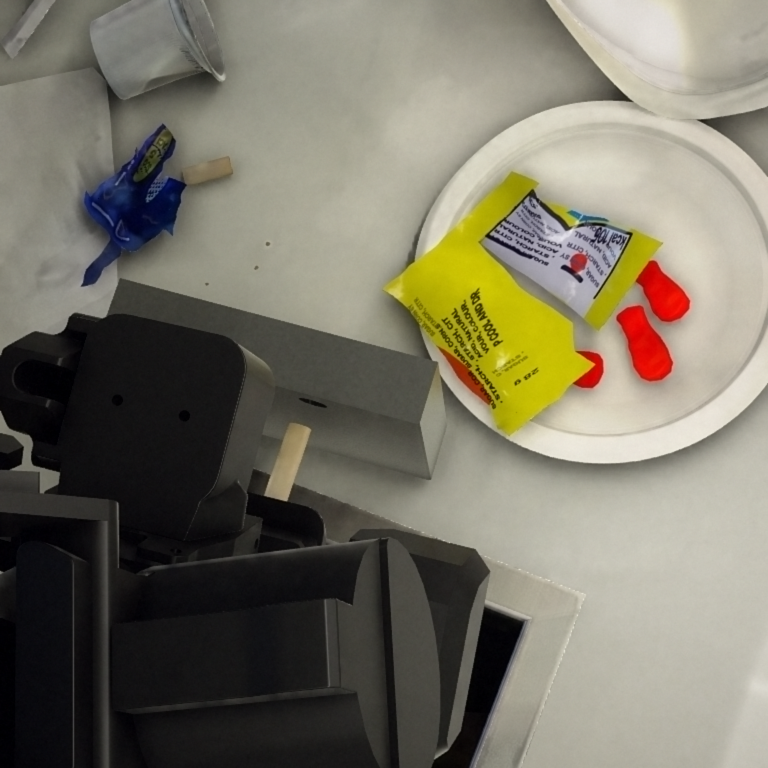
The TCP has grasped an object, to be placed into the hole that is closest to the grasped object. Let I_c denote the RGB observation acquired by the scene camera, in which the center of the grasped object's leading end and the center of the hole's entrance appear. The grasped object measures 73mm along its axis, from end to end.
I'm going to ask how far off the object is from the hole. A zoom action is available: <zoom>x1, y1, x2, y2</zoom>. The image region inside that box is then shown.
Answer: <zoom>200, 360, 370, 530</zoom>
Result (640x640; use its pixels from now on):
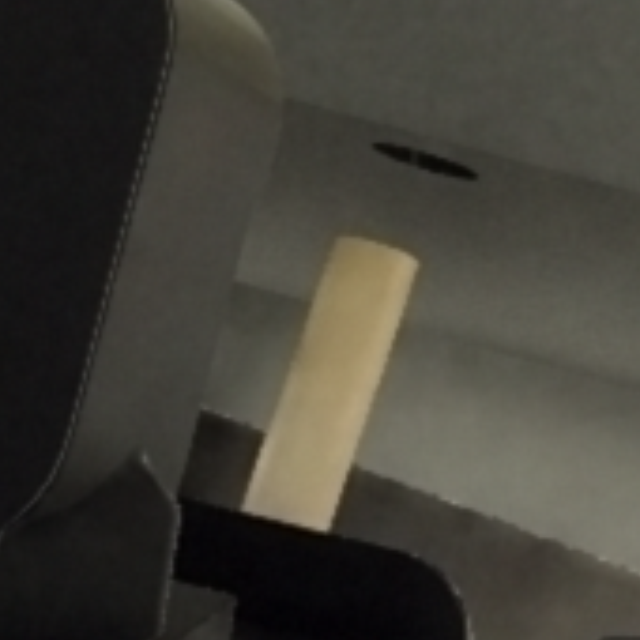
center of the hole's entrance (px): (425, 161)
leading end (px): (376, 251)
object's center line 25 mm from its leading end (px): (294, 490)
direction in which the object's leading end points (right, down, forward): [0.29, -0.88, 0.37]
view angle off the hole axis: 77°
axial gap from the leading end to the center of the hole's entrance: 9.0 mm
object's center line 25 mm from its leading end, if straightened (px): (297, 499)
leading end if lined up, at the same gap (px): (397, 249)
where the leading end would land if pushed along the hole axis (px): (404, 163)

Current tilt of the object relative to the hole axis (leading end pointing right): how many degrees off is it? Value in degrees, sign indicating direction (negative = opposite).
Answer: 1

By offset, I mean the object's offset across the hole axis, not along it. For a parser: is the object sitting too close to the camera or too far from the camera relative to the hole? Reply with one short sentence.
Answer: It is too far from the camera.

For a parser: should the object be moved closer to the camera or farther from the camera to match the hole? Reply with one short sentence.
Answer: It should be moved closer to the camera.

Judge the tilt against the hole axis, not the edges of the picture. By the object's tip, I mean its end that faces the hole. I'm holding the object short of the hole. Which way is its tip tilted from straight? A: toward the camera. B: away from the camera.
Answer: B

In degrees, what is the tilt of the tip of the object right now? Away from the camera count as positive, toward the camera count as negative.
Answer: +7°
